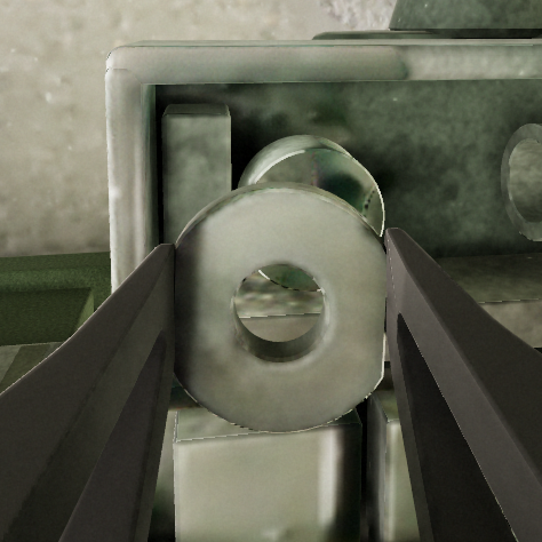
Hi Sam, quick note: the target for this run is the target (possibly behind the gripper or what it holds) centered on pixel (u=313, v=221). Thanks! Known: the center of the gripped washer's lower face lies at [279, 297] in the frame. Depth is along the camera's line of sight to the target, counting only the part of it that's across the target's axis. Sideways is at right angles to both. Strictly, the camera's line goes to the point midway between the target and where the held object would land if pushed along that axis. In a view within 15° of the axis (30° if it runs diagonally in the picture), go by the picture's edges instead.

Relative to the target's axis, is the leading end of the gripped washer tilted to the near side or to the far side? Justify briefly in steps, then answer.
Leading end at [279, 297]
10 mm back along its center line: [278, 320]
If it were straight, that would be at [286, 323]
The difference has a component of 5.3 px to the near side
At about 5.21 px/mm, that's 5.3 / 5.21 = 1.0 mm
Its tail end leans asin(1.0 / 10) = 6° that way, so its leading end points to the far side
Answer: far side
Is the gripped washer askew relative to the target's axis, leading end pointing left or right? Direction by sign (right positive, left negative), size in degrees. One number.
6
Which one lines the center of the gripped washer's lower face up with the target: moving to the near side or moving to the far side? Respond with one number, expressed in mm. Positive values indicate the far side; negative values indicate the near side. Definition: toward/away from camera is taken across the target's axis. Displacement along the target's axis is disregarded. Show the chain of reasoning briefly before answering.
Leading end at [279, 297], target at [313, 221]
Gap along the axis ≈ 41.7 mm
Pushed straight on, it lands at [259, 223]
Its miss has a component of 20.0 px to the near side
Scale that way ≈ 3.53 px/mm
Offset = 20.0 / 3.53 = 5.7 mm
Answer: 5.7
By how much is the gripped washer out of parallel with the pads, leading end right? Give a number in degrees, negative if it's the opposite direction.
0
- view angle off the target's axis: 22°
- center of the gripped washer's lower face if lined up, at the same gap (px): [352, 293]
